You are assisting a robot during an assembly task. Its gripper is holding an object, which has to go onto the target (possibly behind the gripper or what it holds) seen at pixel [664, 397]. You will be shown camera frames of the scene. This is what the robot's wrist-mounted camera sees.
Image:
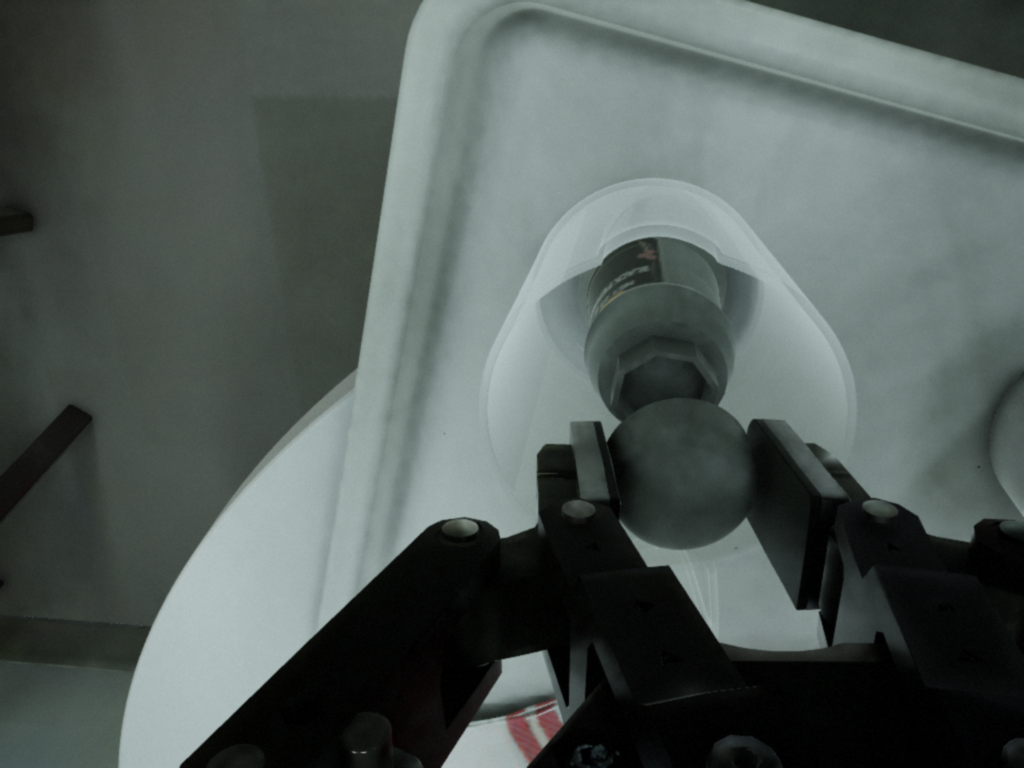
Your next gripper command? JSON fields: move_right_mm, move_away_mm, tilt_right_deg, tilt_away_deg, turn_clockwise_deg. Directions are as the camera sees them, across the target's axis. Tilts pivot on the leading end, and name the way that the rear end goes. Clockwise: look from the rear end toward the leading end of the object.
{"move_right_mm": -0.7, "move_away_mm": -1.8, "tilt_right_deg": -6, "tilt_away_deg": 3, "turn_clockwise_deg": 0}
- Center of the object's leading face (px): [675, 465]
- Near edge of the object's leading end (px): [667, 399]
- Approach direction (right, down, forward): [0.11, -0.48, 0.87]
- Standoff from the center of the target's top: 25.4 mm
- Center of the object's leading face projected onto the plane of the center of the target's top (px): [668, 404]
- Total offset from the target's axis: 2.0 mm
